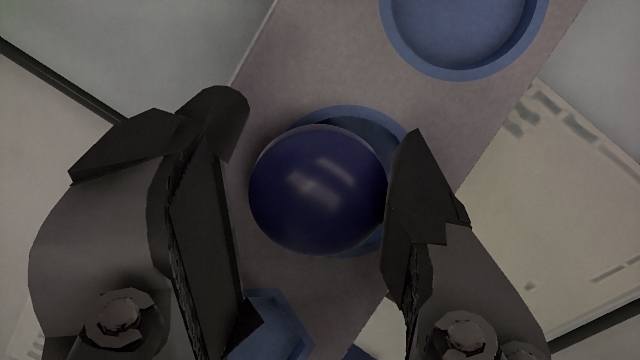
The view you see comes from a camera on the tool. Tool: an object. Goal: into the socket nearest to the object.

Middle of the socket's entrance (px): (344, 184)
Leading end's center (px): (318, 183)
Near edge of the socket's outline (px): (327, 118)
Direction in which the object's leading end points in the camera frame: [0.00, -0.42, 0.91]
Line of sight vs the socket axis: 19°
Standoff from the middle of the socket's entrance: 6.1 mm
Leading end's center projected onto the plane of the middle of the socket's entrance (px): (316, 176)
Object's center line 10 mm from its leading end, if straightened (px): (321, 198)

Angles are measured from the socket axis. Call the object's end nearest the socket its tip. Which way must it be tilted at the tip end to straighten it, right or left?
left

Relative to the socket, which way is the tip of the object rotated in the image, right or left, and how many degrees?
Right, 5 degrees

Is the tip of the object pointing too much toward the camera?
Yes

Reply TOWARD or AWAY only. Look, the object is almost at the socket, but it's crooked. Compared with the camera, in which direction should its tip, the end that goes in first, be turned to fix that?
AWAY

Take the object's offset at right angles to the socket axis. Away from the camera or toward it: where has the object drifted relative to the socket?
Toward it
